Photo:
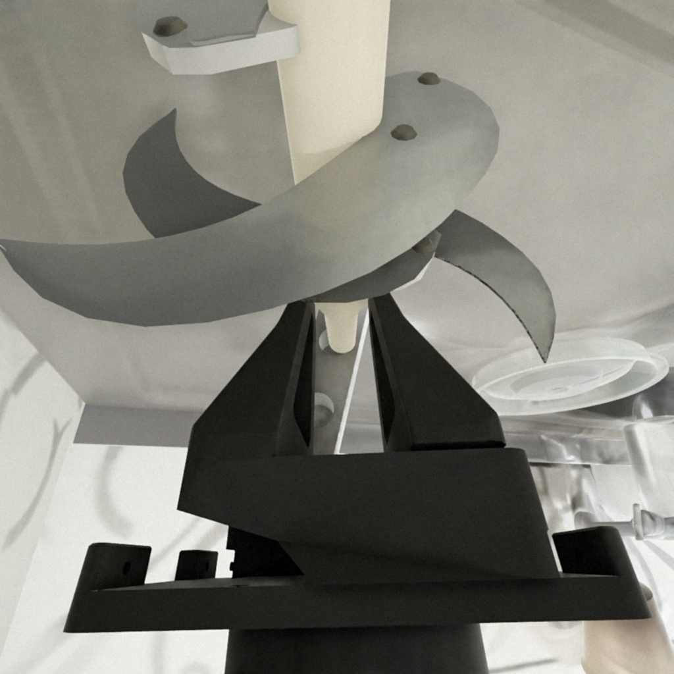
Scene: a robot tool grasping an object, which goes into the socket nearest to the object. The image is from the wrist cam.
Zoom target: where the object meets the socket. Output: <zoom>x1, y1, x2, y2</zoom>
<zoom>280, 270, 410, 400</zoom>
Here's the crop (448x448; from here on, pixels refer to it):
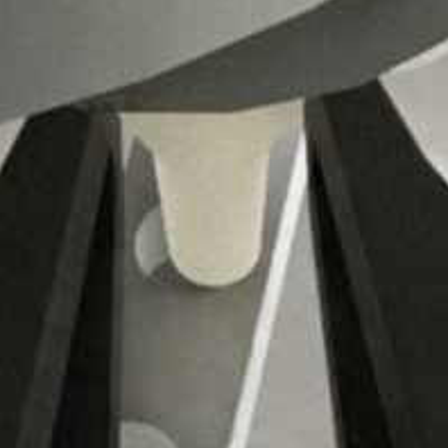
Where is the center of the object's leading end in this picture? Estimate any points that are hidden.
(214, 247)
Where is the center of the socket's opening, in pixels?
(189, 244)
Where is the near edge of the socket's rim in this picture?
(189, 294)
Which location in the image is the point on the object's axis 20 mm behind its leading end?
(211, 160)
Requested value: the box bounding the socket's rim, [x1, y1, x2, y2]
[135, 196, 244, 293]
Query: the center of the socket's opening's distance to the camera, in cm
17.0 cm
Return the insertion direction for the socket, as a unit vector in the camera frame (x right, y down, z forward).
[0.01, 0.47, 0.88]
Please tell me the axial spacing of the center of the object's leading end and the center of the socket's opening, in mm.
3
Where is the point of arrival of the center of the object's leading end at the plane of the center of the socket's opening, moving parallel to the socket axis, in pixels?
(214, 257)
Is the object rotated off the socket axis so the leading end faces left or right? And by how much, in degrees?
1 degree right
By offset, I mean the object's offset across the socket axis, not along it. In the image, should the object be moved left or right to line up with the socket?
Left
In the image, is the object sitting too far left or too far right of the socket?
Right
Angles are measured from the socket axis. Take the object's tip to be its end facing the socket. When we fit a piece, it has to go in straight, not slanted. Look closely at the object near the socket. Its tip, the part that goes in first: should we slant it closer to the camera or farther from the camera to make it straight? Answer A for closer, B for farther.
B
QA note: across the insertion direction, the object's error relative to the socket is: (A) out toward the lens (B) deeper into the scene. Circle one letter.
A
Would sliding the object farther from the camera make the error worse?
No
